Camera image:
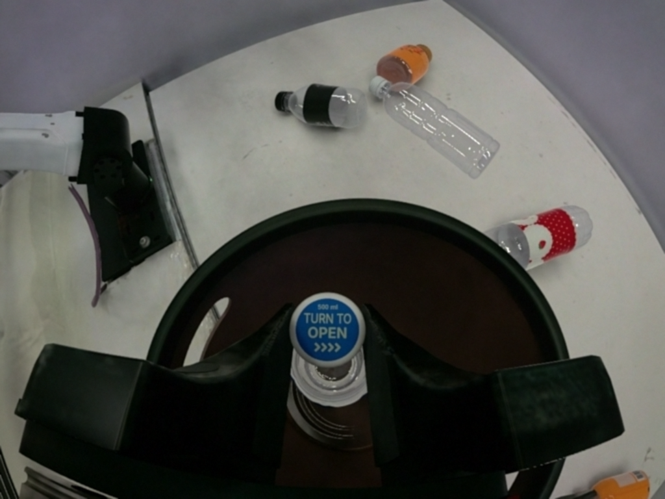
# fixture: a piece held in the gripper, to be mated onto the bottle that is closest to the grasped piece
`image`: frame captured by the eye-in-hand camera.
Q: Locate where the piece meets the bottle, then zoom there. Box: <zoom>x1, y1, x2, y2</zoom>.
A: <zoom>240, 230, 420, 410</zoom>
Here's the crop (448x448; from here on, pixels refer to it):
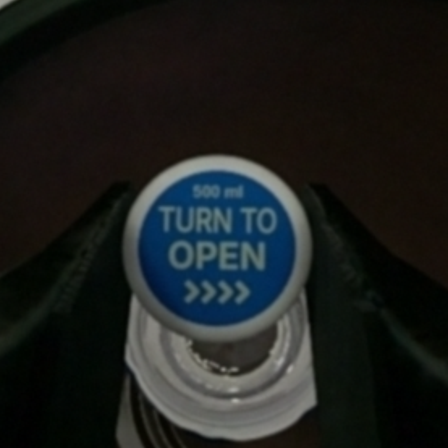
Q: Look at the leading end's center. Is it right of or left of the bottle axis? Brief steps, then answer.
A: Leading end at (218,254), bottle at (229,332)
Gap along the axis ≈ 24.8 mm
Pushed straight on, it lands at (222,265)
Its miss has a component of 7.1 px left
Scale that way ≈ 4.96 px/mm
Offset = 7.1 / 4.96 = 1.4 mm
=> Left
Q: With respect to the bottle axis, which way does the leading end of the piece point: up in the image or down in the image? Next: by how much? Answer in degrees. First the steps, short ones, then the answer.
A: Leading end at (218,254)
10 mm back along its center line: (217,250)
If it were straight, that would be at (217,249)
The difference has a component of 1.2 px down in the image
At about 6.11 px/mm, that's 1.2 / 6.11 = 0.2 mm
Its rear end leans asin(0.2 / 10) = 1° that way, so its leading end points up in the image
=> Up, 1°
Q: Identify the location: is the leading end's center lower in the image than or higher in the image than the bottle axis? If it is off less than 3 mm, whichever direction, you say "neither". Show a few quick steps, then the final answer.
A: Leading end at (218,254), bottle at (229,332)
Gap along the axis ≈ 24.8 mm
Pushed straight on, it lands at (222,265)
Its miss has a component of 67.2 px up in the image
Scale that way ≈ 4.88 px/mm
Offset = 67.2 / 4.88 = 13.8 mm
=> Higher
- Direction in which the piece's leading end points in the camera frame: [0.01, 0.31, 0.95]
